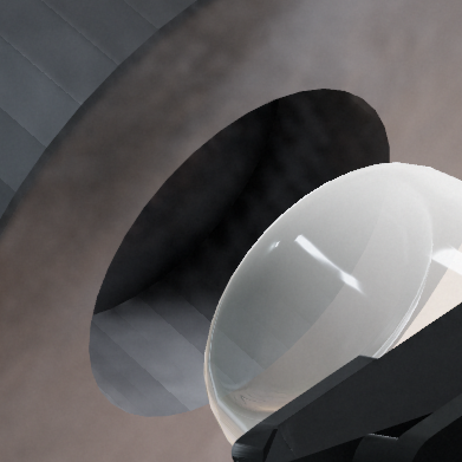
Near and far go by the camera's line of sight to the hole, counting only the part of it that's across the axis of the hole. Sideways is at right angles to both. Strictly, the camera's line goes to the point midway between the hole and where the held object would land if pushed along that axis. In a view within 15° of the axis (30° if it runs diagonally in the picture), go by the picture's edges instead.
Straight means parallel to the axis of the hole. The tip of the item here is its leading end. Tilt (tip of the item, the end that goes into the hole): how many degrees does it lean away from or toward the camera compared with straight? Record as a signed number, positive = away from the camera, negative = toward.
4.6°
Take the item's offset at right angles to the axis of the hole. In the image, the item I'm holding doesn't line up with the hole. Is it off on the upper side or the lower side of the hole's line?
upper
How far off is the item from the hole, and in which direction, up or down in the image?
3.5 mm up
